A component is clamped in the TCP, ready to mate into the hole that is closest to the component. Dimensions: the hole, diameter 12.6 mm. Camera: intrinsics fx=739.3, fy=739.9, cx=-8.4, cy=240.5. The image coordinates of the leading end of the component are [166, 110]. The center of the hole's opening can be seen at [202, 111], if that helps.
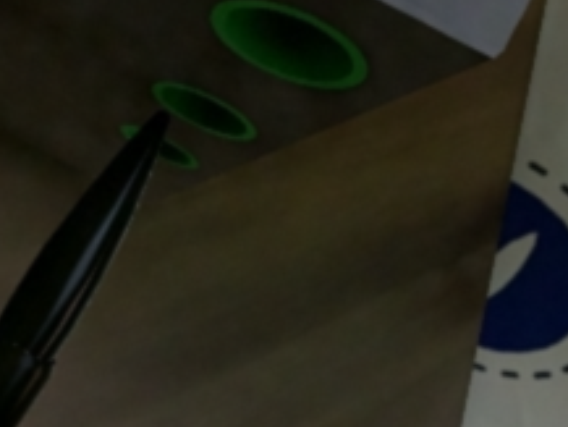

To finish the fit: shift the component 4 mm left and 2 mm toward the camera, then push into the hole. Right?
Not yet. That move goes the wrong way. Swing the component's tail end 3° right and 5° toward the camera, pivoting on its leading end. Move the component 4 mm right and 2 mm toward the camera. Then slide it straight in.

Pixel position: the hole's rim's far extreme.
[195, 123]

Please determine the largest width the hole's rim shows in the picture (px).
95

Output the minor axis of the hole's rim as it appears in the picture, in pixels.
28

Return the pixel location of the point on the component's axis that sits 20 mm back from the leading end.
[90, 234]

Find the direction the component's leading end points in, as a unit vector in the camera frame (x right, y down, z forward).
[0.52, -0.85, -0.08]

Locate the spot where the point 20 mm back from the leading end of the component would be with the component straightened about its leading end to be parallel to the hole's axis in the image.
[97, 237]

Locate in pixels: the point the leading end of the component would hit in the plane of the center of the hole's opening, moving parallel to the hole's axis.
[171, 101]

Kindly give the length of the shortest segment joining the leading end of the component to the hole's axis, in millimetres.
5

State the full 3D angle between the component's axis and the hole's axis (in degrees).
6
